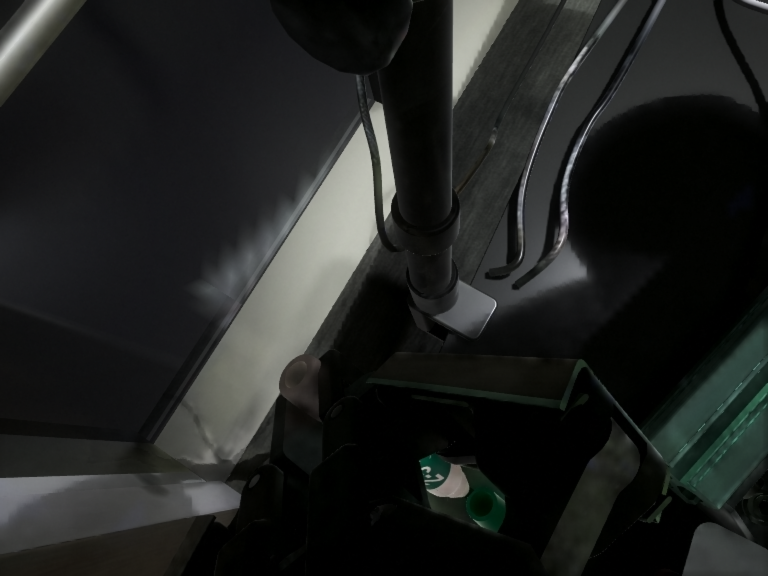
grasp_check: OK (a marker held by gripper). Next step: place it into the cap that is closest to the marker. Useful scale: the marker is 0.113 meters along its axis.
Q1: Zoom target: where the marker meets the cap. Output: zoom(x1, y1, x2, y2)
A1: zoom(430, 440, 560, 570)
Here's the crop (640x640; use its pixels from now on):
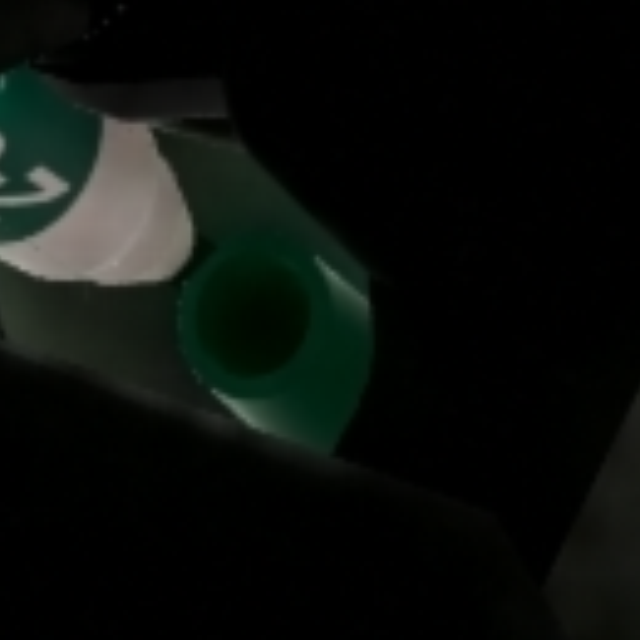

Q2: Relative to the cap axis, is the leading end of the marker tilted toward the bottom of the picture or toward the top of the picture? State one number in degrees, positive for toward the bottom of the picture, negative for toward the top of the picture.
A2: -1

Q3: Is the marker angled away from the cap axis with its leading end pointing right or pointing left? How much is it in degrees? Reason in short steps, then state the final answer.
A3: Leading end at (197,259)
30 mm back along its center line: (22,137)
If it were straight, that would be at (41,128)
The difference has a component of 20.5 px left
At about 11.16 px/mm, that's 20.5 / 11.16 = 1.8 mm
Its rear end leans asin(1.8 / 30) = 3° that way, so its leading end points right
Answer: right, 3 deg

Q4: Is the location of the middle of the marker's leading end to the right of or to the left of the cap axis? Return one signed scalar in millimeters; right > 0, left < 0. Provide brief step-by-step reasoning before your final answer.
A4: Leading end at (197,259), cap at (252,313)
Gap along the axis ≈ 29.0 mm
Pushed straight in, it lands at (328,368)
Its miss has a component of 68.2 px right
Scale that way ≈ 9.75 px/mm
Offset = 68.2 / 9.75 = 7.0 mm
Answer: +7.0

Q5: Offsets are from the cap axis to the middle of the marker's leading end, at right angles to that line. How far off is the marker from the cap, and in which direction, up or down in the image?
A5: 6.8 mm down

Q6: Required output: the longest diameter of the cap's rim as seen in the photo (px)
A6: 129 px

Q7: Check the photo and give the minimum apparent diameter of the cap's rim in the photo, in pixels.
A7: 114 px

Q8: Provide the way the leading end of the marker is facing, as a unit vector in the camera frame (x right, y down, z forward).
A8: [0.58, 0.56, 0.60]

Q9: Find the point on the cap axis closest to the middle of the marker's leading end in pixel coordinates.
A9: (120,203)
